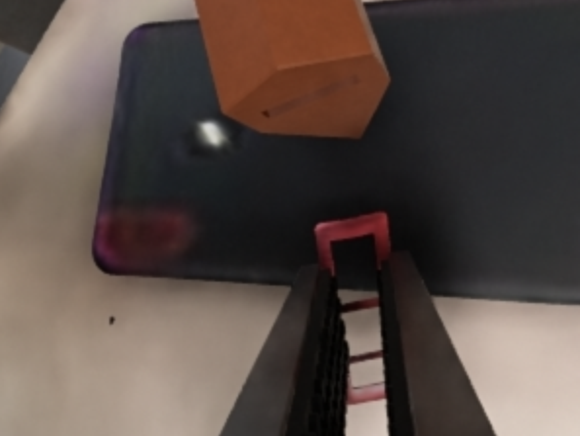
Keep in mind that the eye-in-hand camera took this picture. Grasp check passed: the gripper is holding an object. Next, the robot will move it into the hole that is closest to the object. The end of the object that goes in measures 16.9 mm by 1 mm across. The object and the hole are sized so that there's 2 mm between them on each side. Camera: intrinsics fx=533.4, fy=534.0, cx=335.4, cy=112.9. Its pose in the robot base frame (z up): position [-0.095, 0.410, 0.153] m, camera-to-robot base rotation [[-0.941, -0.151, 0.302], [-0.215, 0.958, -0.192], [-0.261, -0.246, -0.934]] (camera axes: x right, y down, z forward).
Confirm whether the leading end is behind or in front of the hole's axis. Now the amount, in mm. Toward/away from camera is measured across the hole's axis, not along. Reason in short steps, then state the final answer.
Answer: Leading end at (349,217), hole at (311,97)
Gap along the axis ≈ 22.9 mm
Pushed straight in, it lands at (320,123)
Its miss has a component of 28.0 px away from the viewer
Scale that way ≈ 1.51 px/mm
Offset = 28.0 / 1.51 = 18.5 mm
=> behind, 18.5 mm
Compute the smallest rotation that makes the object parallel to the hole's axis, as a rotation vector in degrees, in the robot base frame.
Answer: [10, 6, 9]
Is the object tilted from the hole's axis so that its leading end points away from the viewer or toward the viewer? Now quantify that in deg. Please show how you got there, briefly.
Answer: If it were straight, the object would be seen about 82° from end-on
It's seen about 96° from end-on
Its tail end leans 96 - 82 = 14° away from the viewer, so its leading end points toward the viewer
=> toward, 14°
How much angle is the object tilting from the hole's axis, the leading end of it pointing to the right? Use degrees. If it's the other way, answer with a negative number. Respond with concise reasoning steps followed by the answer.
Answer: Leading end at (349,217)
30 mm back along its center line: (375,354)
If it were straight, that would be at (393,359)
The difference has a component of 16.4 px to the left
At about 4.75 px/mm, that's 16.4 / 4.75 = 3.5 mm
Its tail end leans asin(3.5 / 30) = 7° that way, so its leading end points to the right
=> 7
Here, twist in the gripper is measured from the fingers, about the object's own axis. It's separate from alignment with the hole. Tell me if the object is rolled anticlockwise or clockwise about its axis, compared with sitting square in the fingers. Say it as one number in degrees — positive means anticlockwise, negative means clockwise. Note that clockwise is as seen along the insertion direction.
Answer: 3
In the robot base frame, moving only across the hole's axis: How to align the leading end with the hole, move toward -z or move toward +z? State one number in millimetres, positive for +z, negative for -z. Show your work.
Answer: Move to the right ≈ -0.3 mm, along [-0.84, -0.49, -0.21]
Move away from the viewer ≈ -18.5 mm, along [0.18, 0.11, -0.98]
z: -0.3 × -0.21 + -18.5 × -0.98 = 18.2 mm
=> 18.2
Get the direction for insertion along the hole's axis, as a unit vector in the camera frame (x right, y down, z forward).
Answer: [-0.29, -0.90, 0.32]
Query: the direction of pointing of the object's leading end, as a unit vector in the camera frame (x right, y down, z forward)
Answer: [-0.18, -0.98, 0.09]
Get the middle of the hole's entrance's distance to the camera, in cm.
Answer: 10.8 cm
